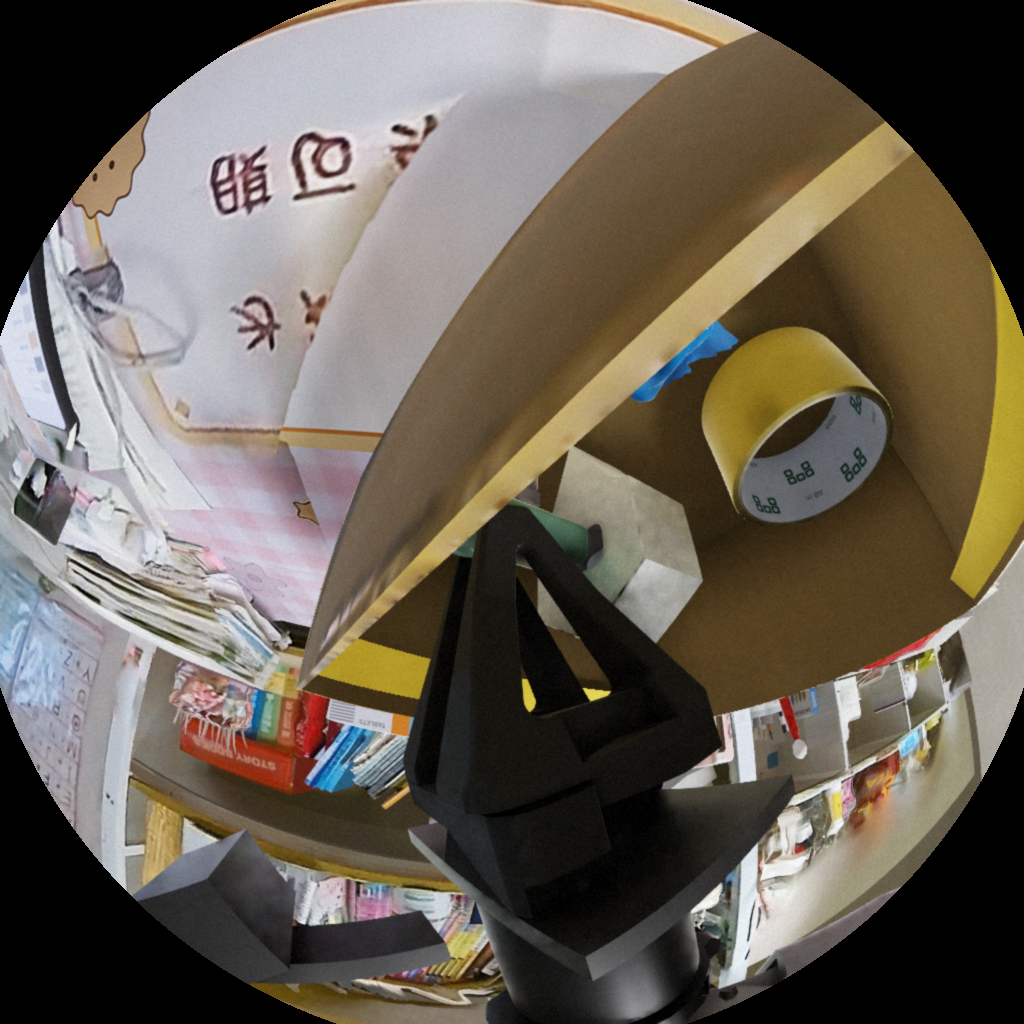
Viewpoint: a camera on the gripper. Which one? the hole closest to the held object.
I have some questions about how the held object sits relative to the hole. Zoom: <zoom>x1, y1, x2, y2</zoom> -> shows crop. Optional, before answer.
<zoom>540, 500, 650, 610</zoom>
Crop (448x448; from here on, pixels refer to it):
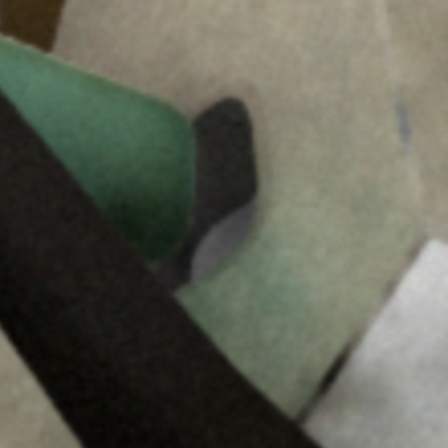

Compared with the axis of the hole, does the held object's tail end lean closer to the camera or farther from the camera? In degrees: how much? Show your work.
If it were straight, the held object would be seen about 57° from end-on
It's seen about 58° from end-on
Its tail end leans 58 - 57 = 1° farther from the camera, so its leading end points closer to the camera
Answer: 1° farther

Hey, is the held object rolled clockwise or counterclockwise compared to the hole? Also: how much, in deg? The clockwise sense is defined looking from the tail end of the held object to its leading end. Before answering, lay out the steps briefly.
Across its leading end, its midline runs from (128, 282) to (138, 155)
Matched to the hole, that would run from (137, 277) to (129, 161)
So it's rolled about 13° clockwise
Answer: 13° clockwise

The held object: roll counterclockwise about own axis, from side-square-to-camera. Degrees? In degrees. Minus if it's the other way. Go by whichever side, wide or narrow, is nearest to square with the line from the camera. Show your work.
Across its leading end, its midline runs from (128, 282) to (138, 155)
Square to the camera, that would run from (111, 282) to (155, 153)
So it's rolled about 25° counterclockwise
Answer: 25

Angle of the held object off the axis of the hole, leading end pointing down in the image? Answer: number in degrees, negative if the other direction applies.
0

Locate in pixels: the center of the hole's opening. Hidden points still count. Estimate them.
(163, 219)

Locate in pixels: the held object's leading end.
(133, 218)

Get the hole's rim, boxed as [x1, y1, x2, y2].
[80, 98, 258, 333]

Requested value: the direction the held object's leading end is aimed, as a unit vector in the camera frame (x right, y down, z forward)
[0.87, 0.32, 0.37]

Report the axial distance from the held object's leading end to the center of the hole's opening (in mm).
2.0

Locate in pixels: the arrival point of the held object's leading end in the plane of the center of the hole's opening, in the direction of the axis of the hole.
(151, 224)
